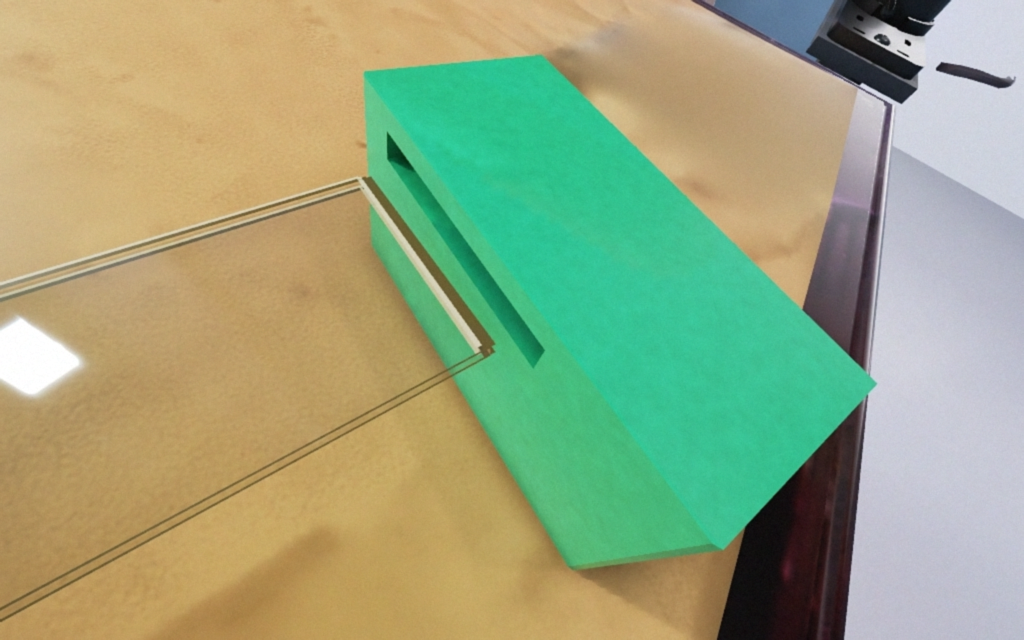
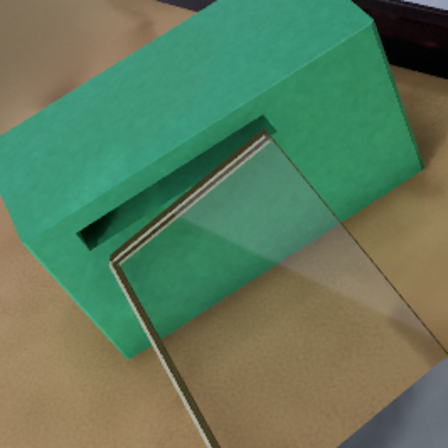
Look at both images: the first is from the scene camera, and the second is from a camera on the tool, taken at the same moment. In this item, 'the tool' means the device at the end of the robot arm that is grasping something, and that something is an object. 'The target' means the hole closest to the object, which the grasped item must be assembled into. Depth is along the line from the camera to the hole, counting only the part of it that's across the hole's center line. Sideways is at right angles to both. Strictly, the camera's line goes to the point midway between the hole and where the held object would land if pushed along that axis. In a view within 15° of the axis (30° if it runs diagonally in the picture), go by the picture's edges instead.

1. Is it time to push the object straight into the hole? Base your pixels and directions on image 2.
No. Swing the object's back end 6 deg to the near side, pivoting on its leading end. Turn it 11 deg clockwise, as seen from its back end. Then slide it straight in.
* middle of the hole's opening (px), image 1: (453, 239)
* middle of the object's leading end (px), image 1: (426, 248)
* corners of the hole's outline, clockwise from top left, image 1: (387, 131), (545, 350), (533, 368), (387, 159)
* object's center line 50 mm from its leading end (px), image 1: (97, 378)
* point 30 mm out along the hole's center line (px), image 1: (285, 293)
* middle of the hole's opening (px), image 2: (178, 181)
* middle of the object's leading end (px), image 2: (186, 194)
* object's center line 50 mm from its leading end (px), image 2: (276, 329)
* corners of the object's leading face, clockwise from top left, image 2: (107, 256), (261, 125), (265, 130), (112, 260)
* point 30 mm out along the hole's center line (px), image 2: (223, 248)
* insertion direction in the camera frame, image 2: [-0.46, -0.63, 0.62]
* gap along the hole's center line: 5.7 mm
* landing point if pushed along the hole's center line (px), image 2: (178, 182)
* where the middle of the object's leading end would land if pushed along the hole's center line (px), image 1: (453, 240)

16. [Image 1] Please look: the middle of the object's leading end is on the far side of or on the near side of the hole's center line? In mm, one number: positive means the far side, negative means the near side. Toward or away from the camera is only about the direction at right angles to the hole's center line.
0.2
